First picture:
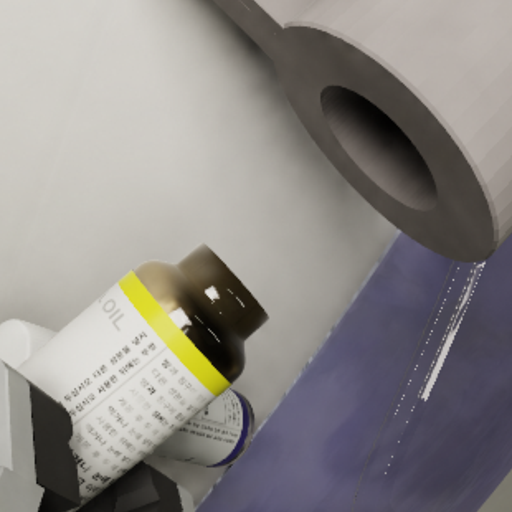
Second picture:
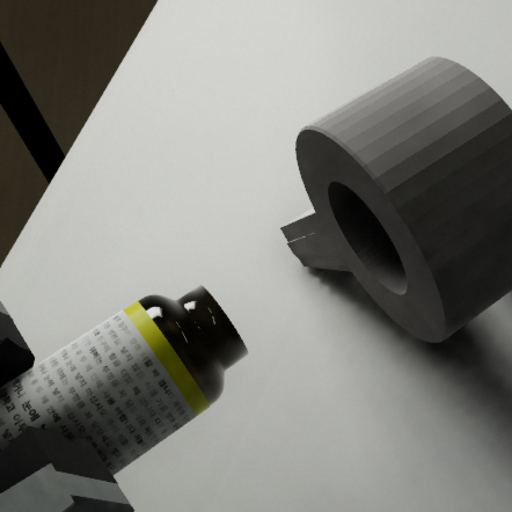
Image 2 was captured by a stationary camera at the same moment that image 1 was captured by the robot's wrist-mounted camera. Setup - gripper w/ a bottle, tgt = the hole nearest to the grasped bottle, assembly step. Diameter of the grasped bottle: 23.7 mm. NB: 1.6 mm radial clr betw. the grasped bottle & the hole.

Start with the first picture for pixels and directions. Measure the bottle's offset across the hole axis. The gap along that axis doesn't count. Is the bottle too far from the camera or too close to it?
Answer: Too close to the camera, by 1.9 mm.
